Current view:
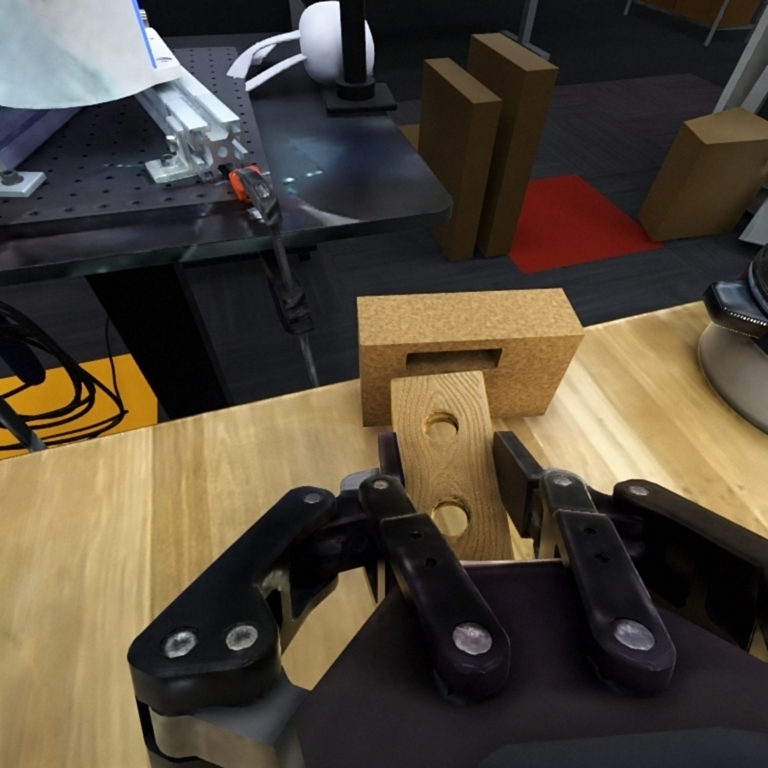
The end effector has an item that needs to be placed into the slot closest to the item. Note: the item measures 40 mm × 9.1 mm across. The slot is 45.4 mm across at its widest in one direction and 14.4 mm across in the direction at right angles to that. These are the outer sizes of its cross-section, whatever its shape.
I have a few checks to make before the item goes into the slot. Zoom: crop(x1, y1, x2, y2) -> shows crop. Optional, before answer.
crop(280, 230, 590, 540)
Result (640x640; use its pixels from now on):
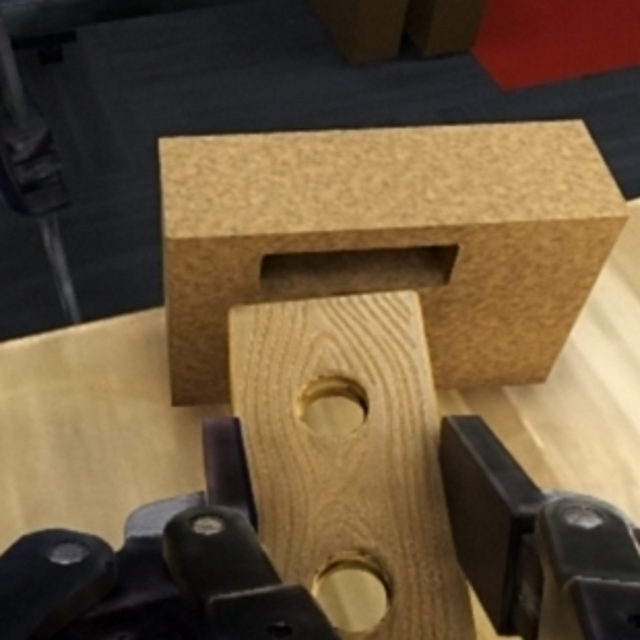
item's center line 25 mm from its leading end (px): [332, 410]

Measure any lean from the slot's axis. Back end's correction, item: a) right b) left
a

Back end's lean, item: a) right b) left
b
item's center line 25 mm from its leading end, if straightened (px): [342, 403]
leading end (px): [322, 307]
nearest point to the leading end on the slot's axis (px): [370, 319]

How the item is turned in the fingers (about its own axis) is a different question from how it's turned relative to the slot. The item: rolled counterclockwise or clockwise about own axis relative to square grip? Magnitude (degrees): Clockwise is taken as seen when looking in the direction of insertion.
9° counterclockwise

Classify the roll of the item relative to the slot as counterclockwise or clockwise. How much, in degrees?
9° counterclockwise

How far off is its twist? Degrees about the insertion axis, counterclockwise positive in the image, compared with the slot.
+9

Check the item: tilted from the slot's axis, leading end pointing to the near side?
yes

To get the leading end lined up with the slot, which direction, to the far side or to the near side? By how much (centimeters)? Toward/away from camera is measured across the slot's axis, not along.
0.8 cm to the far side

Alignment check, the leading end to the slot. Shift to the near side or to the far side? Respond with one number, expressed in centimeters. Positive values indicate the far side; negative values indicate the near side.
0.8
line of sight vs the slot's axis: 49°
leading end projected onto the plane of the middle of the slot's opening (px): [311, 257]
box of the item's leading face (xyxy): [227, 286, 417, 326]
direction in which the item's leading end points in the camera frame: [-0.02, -0.83, 0.56]

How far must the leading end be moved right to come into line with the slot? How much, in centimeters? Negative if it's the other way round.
0.9

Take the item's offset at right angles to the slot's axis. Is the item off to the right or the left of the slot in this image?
The left
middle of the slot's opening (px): [357, 270]
